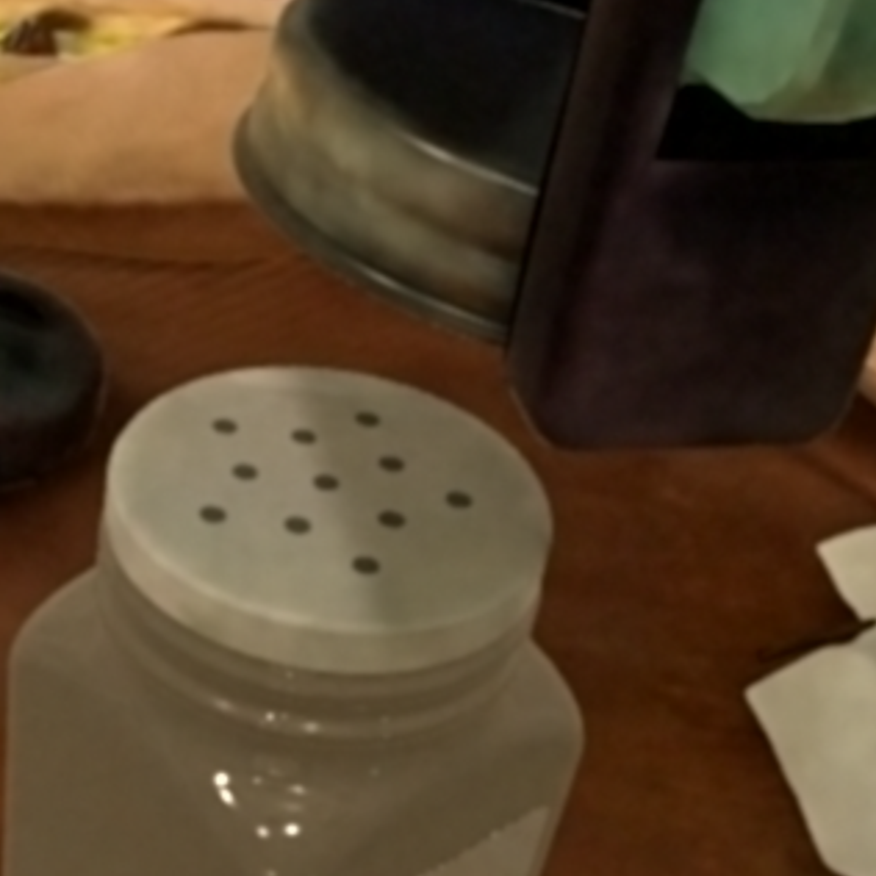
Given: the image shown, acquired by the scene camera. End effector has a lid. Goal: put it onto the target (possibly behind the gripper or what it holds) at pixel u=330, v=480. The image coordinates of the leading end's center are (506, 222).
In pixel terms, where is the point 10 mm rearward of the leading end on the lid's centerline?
(555, 102)
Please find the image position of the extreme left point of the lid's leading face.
(232, 133)
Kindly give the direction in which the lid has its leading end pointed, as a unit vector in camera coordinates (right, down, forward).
[-0.23, 0.79, 0.57]
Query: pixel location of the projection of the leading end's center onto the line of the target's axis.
(379, 201)
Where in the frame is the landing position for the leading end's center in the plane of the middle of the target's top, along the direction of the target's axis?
(442, 501)
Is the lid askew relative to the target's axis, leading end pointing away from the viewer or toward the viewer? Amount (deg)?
Toward, 3°
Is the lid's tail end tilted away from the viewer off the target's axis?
Yes
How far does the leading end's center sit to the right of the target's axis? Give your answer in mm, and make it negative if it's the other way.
9.9
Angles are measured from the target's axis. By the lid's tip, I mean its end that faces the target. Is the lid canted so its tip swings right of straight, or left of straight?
Left
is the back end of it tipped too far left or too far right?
right
